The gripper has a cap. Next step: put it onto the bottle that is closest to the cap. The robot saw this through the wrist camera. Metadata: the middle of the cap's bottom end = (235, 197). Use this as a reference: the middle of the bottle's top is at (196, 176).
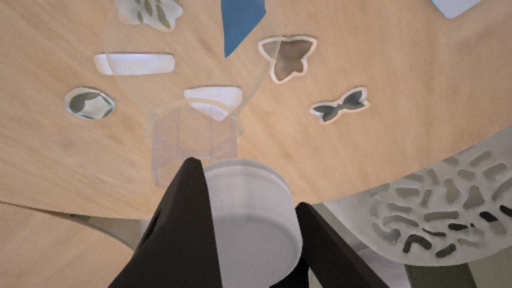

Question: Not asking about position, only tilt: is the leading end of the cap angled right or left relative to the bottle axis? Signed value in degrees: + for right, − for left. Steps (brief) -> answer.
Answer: Leading end at (235, 197)
20 mm back along its center line: (238, 253)
If it were straight, that would be at (240, 267)
The difference has a component of 2.6 px left
At about 3.92 px/mm, that's 2.6 / 3.92 = 0.7 mm
Its rear end leans asin(0.7 / 20) = 2° that way, so its leading end points right
So: 2
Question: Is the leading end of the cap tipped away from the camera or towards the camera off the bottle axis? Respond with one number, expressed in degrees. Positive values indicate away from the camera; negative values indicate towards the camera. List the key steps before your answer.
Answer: If it were straight, the cap would be seen about 66° from end-on
It's seen about 44° from end-on
Its rear end leans 66 - 44 = 22° towards the camera, so its leading end points away from the camera
So: 22
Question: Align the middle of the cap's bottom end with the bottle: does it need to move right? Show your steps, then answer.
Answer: Leading end at (235, 197), bottle at (196, 176)
Gap along the axis ≈ 8.2 mm
Pushed straight on, it lands at (233, 172)
Its miss has a component of 37.1 px right
Scale that way ≈ 3.33 px/mm
Offset = 37.1 / 3.33 = 11.1 mm
So: no
